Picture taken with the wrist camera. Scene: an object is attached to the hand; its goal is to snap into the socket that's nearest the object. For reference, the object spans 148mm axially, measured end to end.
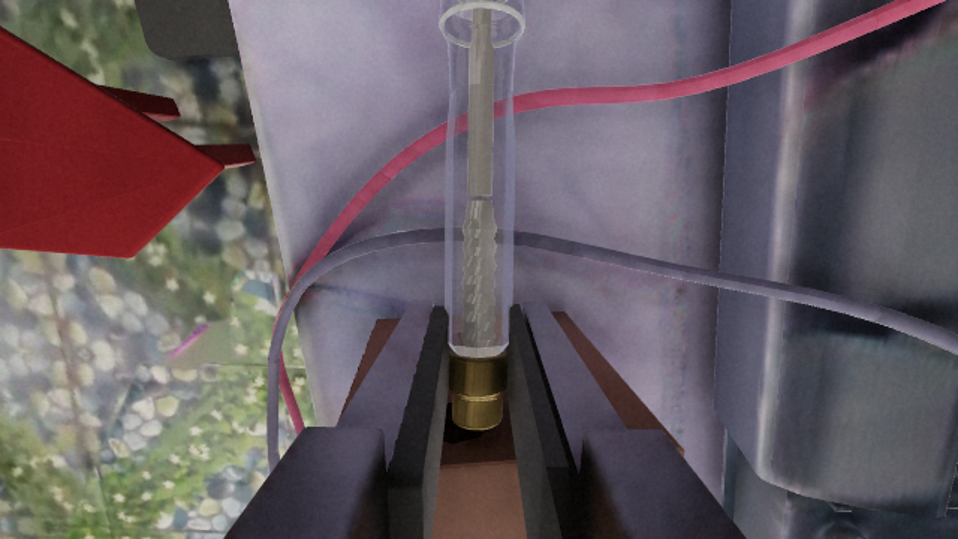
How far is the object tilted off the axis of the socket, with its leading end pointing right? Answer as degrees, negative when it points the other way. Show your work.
Leading end at (477, 422)
50 mm back along its center line: (480, 144)
If it were straight, that would be at (475, 135)
The difference has a component of 6.9 px right
At about 6.13 px/mm, that's 6.9 / 6.13 = 1.1 mm
Its rear end leans asin(1.1 / 50) = 1° that way, so its leading end points left
=> -1
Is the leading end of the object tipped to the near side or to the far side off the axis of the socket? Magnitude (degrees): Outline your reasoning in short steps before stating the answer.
If it were straight, the object would be seen about 55° from end-on
It's seen about 65° from end-on
Its rear end leans 65 - 55 = 10° to the far side, so its leading end points to the near side
=> Near side, 10 deg
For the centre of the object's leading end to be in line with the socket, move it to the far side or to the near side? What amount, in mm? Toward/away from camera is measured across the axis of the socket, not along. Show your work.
Leading end at (477, 422), socket at (456, 420)
Gap along the axis ≈ 2.8 mm
Pushed straight in, it lands at (477, 435)
Its miss has a component of 15.8 px to the near side
Scale that way ≈ 3.31 px/mm
Offset = 15.8 / 3.31 = 4.8 mm
=> Far side, 4.8 mm
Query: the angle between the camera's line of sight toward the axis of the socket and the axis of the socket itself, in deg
55 deg
